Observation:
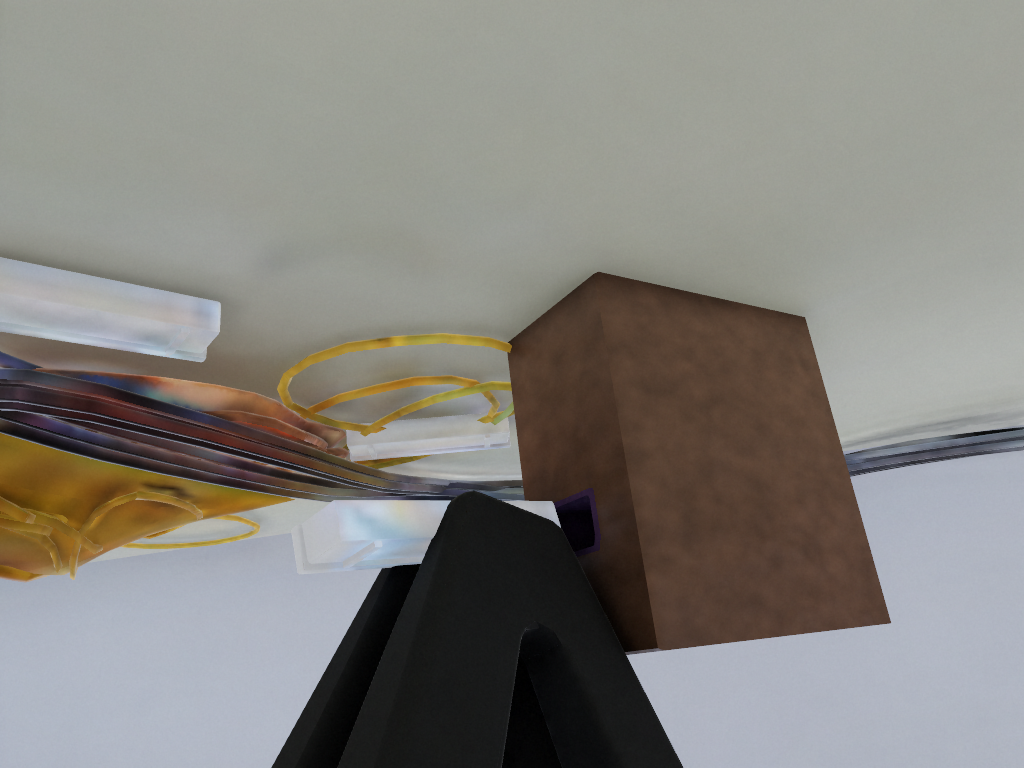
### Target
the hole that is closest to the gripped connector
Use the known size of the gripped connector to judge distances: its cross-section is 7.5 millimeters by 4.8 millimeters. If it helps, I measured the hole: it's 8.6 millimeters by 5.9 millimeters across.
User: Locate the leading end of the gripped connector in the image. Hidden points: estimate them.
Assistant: (541, 529)
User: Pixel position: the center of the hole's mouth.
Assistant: (571, 527)
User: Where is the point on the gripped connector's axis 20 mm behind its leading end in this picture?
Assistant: (412, 534)
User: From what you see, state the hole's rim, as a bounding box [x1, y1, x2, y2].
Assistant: [548, 494, 596, 558]
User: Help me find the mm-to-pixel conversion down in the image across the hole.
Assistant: 8.5
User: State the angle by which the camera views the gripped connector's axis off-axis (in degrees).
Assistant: 42.7
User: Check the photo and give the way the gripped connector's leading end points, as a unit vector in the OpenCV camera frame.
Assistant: [0.71, 0.11, 0.70]
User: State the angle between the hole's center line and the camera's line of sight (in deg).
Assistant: 53.9
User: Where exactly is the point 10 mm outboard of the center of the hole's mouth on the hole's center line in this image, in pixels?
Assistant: (499, 527)
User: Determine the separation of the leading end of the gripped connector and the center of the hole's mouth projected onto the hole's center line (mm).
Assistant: 1.3
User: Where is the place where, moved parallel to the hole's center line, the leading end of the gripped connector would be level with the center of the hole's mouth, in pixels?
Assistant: (550, 529)
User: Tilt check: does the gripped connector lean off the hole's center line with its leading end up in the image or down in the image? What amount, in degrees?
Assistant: 1.1° up
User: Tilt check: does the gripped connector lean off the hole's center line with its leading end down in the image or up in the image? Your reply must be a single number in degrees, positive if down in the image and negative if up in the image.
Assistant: -1.1
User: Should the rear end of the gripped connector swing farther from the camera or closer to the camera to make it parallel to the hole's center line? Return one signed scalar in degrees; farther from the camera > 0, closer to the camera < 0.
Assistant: 13.5
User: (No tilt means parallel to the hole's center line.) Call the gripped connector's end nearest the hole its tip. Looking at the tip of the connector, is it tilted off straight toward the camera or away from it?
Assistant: Away
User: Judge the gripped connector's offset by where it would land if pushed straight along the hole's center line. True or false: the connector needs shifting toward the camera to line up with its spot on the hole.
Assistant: True
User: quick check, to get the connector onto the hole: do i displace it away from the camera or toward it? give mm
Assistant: toward the camera, 4.5 mm
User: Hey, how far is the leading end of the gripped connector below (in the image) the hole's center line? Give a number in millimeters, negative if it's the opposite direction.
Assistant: 0.3
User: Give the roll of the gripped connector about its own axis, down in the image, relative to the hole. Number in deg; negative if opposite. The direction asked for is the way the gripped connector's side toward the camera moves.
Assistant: -9.0
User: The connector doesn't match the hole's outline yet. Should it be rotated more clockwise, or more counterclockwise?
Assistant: It should be rotated more clockwise.
